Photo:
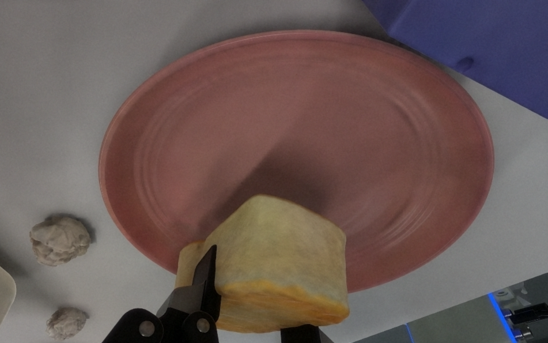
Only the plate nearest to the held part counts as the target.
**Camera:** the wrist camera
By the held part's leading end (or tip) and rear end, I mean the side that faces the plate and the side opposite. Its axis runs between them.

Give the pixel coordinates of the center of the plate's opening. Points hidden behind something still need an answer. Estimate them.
[284, 222]

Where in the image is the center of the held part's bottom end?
[252, 247]

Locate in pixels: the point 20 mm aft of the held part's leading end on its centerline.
[245, 283]

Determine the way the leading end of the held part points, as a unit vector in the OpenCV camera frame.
[0.17, -0.80, 0.58]

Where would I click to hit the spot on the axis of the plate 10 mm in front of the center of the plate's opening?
[285, 237]

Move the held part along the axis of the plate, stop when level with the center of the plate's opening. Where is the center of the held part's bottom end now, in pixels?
[253, 231]

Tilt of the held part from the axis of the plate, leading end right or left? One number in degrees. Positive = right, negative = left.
7

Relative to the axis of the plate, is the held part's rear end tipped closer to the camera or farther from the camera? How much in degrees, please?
9° farther

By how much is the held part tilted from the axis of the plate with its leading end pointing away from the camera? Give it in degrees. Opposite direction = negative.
-9

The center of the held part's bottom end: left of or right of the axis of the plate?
left

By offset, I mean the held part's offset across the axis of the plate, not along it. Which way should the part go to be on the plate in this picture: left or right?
right

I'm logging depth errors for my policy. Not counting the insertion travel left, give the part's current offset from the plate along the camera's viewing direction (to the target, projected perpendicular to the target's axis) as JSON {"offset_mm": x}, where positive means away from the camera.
{"offset_mm": 9.0}

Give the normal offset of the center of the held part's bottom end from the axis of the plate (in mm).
19.9
